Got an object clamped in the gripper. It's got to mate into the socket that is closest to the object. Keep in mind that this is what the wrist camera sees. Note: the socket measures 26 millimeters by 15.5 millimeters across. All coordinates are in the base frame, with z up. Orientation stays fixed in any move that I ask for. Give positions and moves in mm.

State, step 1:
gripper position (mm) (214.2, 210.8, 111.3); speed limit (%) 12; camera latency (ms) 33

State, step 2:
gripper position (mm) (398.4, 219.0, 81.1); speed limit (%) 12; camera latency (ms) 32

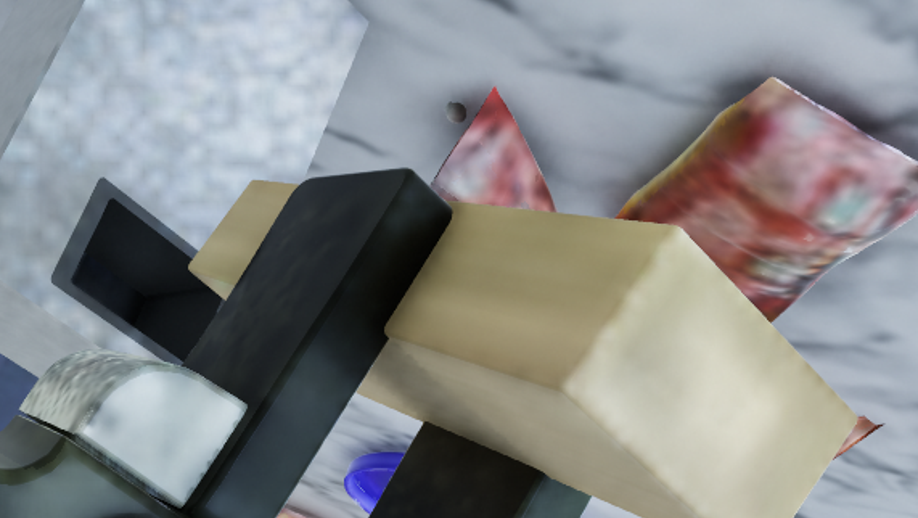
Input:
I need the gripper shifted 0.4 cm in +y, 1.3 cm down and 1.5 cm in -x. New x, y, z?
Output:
(383.4, 223.0, 68.1)
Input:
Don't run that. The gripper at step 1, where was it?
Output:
(214.2, 210.8, 111.3)
